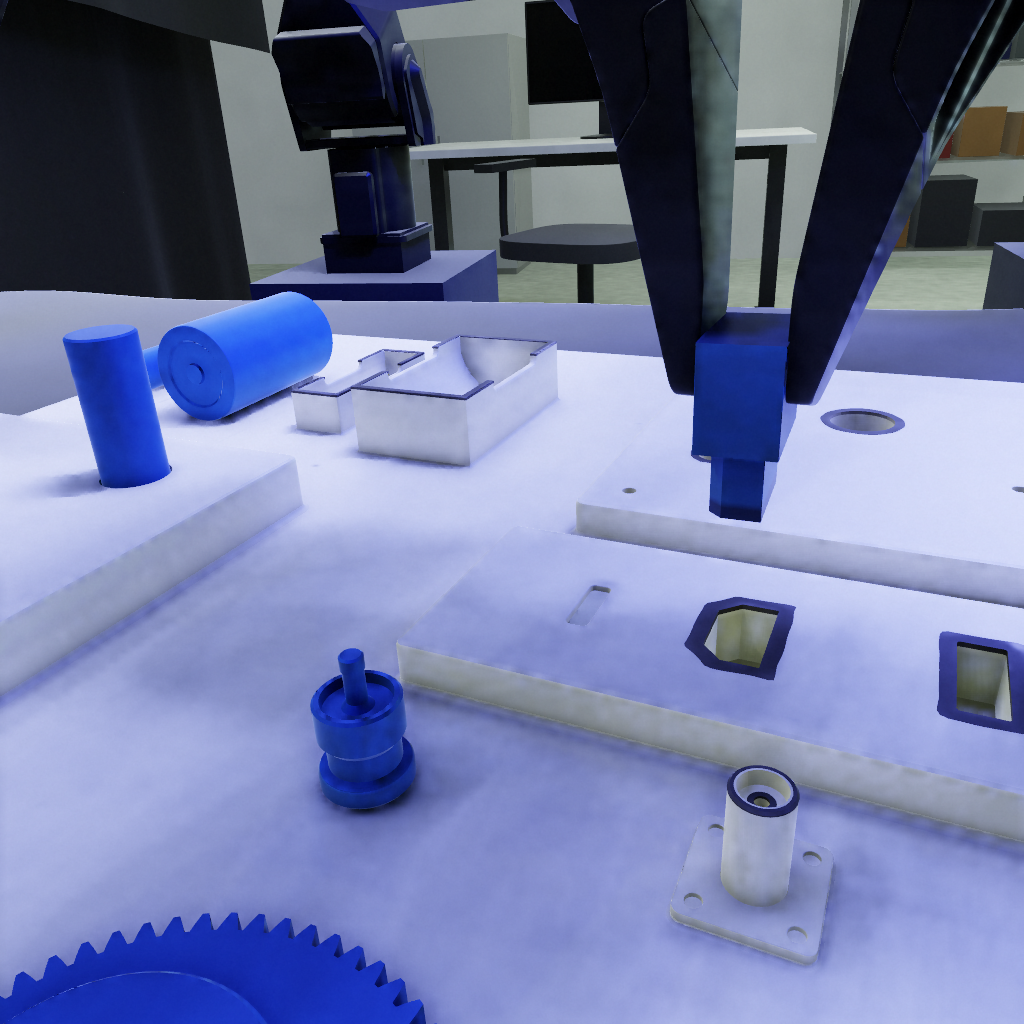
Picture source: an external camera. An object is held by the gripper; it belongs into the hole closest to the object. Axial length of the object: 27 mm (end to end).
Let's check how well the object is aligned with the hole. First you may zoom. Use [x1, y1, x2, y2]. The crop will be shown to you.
[470, 230, 1010, 770]
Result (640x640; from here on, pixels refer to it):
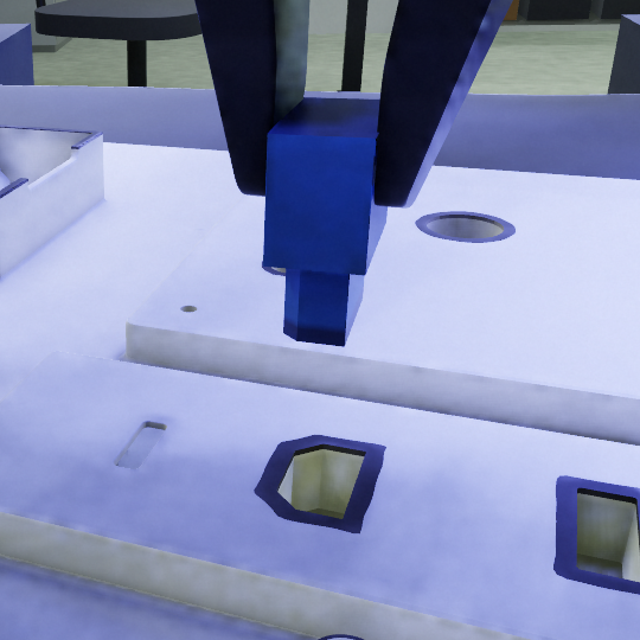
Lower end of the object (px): [323, 318]
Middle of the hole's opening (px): [319, 476]
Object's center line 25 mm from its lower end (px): [334, 129]
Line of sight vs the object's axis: 67°
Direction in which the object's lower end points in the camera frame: [0.05, 0.91, 0.41]
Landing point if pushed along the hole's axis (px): [310, 486]
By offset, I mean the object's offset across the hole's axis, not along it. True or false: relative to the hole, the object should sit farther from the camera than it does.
True
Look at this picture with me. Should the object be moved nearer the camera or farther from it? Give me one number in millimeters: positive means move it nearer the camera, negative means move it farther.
-2.7 mm
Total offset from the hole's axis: 2.9 mm
